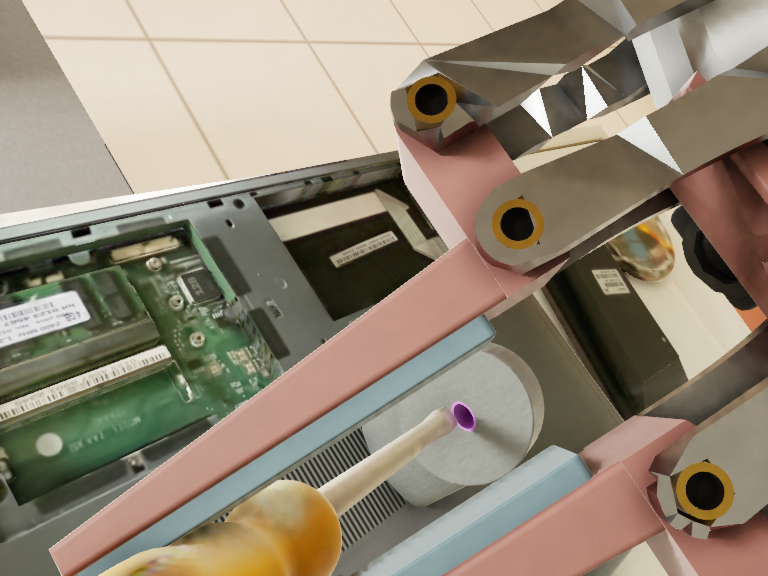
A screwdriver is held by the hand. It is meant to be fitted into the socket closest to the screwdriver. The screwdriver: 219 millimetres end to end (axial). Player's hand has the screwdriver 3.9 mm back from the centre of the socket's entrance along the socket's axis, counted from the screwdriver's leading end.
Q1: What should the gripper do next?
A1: Swing the screwdriver's tail end 4 degrees left, pivoting on its leading end. Shift the screwdriver 3 mm right and 1 mm down in the image. Then push it straight in.
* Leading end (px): (451, 415)
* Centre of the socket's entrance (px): (463, 416)
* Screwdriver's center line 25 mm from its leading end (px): (435, 428)
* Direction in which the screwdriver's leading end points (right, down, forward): [0.29, 0.02, 0.96]
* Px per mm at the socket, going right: 2.8
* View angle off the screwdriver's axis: 15 degrees
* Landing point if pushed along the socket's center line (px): (454, 413)
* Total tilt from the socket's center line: 4 degrees
